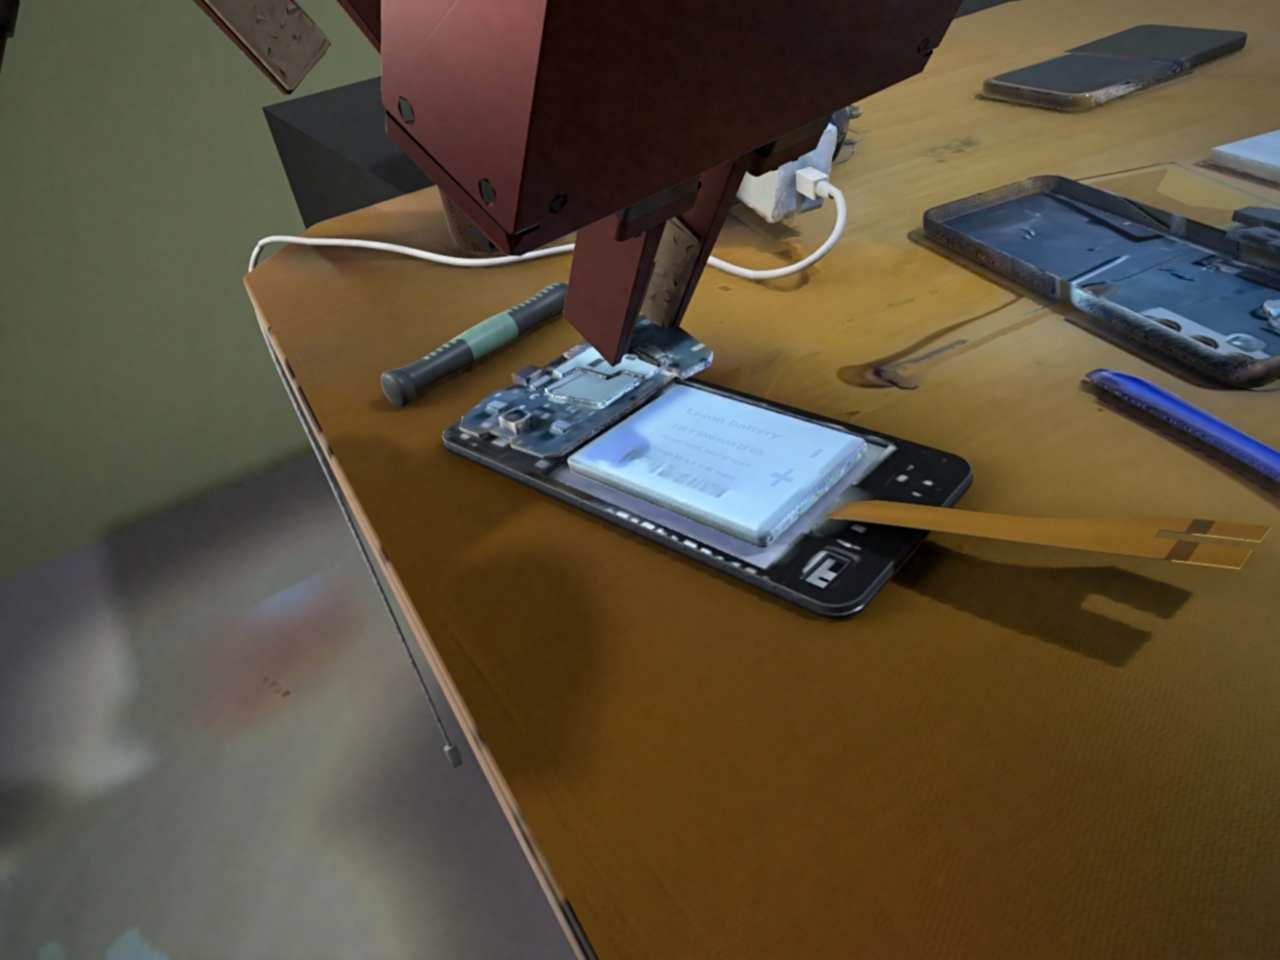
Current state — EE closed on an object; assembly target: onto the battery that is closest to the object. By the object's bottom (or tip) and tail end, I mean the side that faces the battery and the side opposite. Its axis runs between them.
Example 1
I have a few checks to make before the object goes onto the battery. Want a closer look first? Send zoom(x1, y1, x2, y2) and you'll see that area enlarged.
zoom(190, 70, 900, 780)
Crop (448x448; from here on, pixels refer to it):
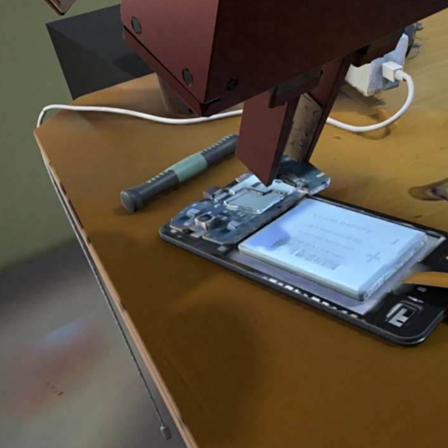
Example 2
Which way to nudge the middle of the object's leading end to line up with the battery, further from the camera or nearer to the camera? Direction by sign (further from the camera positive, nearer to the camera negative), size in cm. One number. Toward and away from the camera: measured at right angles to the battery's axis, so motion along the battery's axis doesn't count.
-1.73
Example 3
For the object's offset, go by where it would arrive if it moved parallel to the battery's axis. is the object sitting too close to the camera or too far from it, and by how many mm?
too far from the camera, 17.3 mm
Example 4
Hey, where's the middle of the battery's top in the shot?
(329, 239)
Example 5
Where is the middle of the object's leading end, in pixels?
(289, 173)
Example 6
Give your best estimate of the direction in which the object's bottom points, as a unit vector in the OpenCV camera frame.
[0.12, 0.80, 0.58]
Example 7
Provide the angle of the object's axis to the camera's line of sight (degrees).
62.4 degrees
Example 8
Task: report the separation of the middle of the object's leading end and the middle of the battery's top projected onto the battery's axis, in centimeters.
2.94 cm
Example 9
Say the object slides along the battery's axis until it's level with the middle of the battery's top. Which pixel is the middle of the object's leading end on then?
(297, 224)
